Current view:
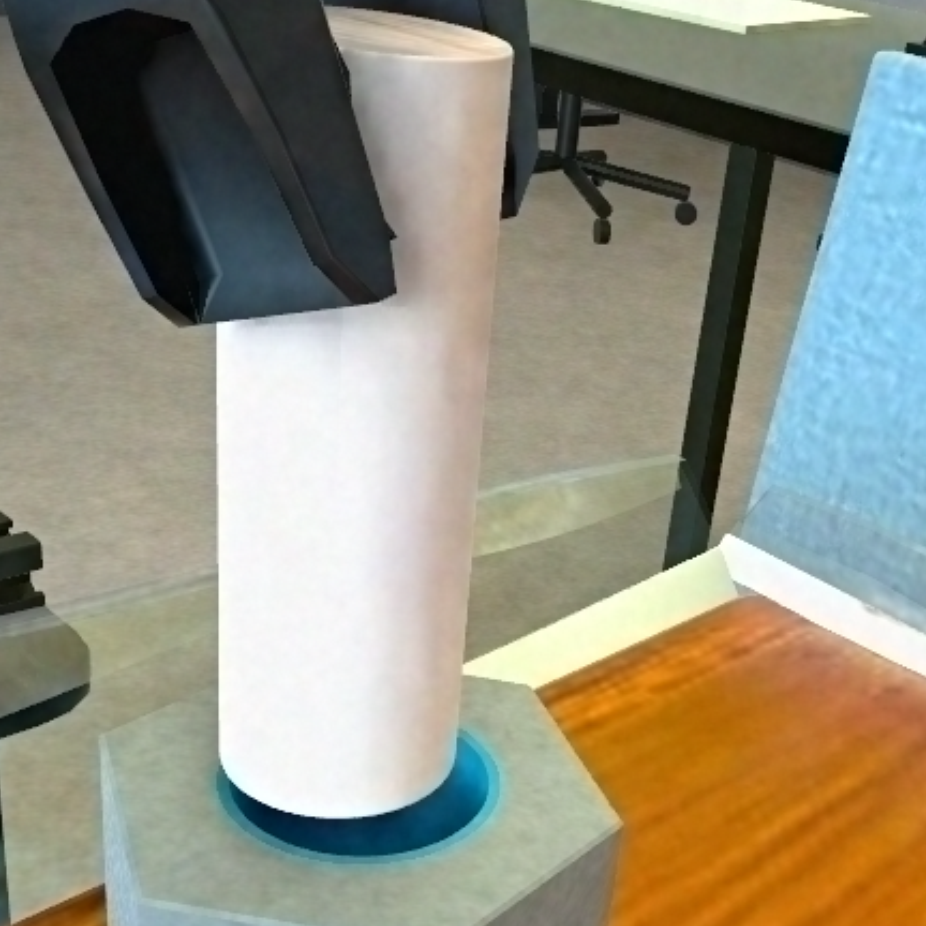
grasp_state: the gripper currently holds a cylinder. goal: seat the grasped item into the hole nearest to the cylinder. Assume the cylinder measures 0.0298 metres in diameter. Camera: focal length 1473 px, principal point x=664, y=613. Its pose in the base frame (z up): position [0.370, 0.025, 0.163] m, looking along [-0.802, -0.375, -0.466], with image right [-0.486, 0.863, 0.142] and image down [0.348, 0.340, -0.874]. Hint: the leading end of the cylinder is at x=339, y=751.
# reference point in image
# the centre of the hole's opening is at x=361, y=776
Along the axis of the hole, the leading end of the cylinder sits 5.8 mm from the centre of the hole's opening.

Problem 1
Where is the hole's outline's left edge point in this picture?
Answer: x=229, y=773
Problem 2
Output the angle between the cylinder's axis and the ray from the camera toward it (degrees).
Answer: 56°
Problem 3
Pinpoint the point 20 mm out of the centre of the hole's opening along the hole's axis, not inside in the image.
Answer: x=368, y=647
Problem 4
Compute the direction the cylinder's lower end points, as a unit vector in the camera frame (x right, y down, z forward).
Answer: [-0.13, 0.87, 0.47]
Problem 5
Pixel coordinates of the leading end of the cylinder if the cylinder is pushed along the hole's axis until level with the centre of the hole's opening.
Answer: x=337, y=787
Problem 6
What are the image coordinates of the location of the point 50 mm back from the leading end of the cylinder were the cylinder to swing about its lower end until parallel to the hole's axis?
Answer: x=356, y=387
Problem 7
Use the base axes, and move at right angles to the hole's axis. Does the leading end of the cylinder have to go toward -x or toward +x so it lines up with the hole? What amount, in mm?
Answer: -x, 3.8 mm
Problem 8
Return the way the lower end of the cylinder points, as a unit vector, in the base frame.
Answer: [0.00, 0.01, -1.00]
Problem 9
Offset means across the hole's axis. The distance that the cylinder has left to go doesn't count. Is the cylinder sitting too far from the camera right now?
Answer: No
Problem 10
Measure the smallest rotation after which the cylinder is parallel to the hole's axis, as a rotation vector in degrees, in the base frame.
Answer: [0, 0, 0]
